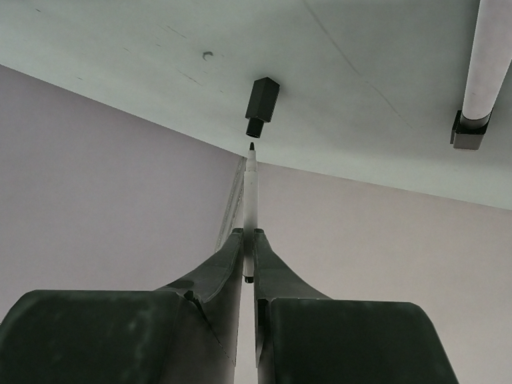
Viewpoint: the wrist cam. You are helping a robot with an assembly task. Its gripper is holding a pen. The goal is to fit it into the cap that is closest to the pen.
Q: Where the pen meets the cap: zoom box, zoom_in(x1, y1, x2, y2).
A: zoom_in(200, 110, 300, 210)
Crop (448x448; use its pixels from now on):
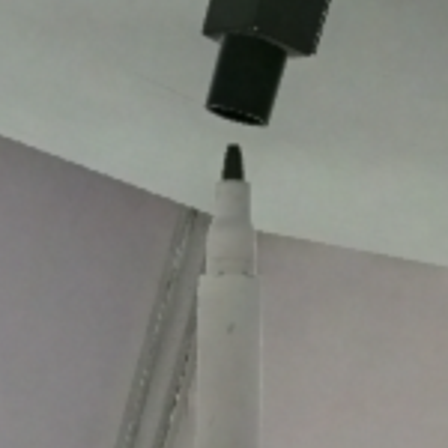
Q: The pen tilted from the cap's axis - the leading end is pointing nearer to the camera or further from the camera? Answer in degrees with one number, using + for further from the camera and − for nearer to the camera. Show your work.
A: If it were straight, the pen would be seen about 81° from end-on
It's seen about 81° from end-on
Its back end leans 81 - 81 = 0°
Final answer: 0
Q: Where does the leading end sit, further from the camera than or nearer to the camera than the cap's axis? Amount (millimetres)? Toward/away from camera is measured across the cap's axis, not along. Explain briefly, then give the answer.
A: Leading end at [233, 144], cap at [236, 116]
Gap along the axis ≈ 3.4 mm
Pushed straight in, it lands at [239, 120]
Its miss has a component of 3.1 px further from the camera
Scale that way ≈ 1.36 px/mm
Offset = 3.1 / 1.36 = 2.3 mm
Final answer: Further, 2.3 mm
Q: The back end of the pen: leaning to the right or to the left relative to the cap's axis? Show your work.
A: Leading end at [233, 144]
30 mm back along its center line: [229, 359]
If it were straight, that would be at [178, 352]
The difference has a component of 51.9 px to the right
At about 7.11 px/mm, that's 51.9 / 7.11 = 7.3 mm
Its back end leans asin(7.3 / 30) = 14° that way, so its leading end points to the left
Final answer: Right
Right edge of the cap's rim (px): [262, 123]
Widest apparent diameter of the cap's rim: 54 px
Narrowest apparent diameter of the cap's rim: 10 px
